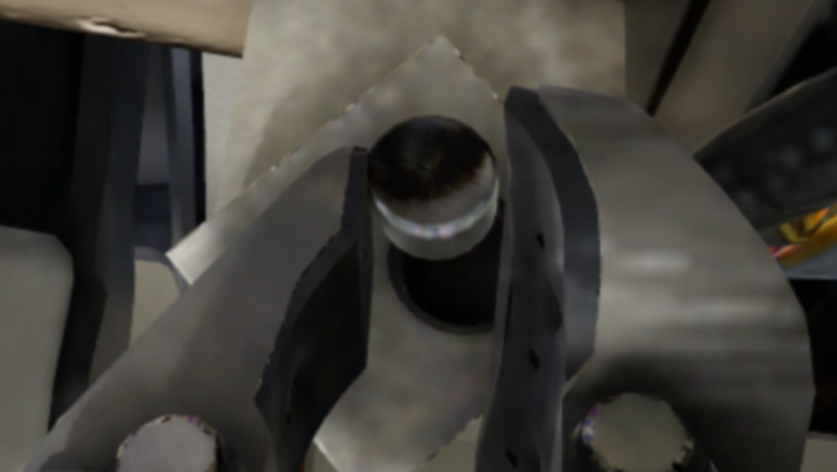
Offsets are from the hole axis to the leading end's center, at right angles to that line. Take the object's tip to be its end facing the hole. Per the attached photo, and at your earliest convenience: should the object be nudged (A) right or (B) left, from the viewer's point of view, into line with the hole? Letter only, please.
A
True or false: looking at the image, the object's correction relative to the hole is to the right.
True
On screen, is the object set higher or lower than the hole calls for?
higher
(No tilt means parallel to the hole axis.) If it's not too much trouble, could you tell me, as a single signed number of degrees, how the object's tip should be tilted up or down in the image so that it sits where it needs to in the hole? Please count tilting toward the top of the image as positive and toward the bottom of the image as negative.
+3°
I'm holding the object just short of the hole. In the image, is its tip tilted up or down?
Down
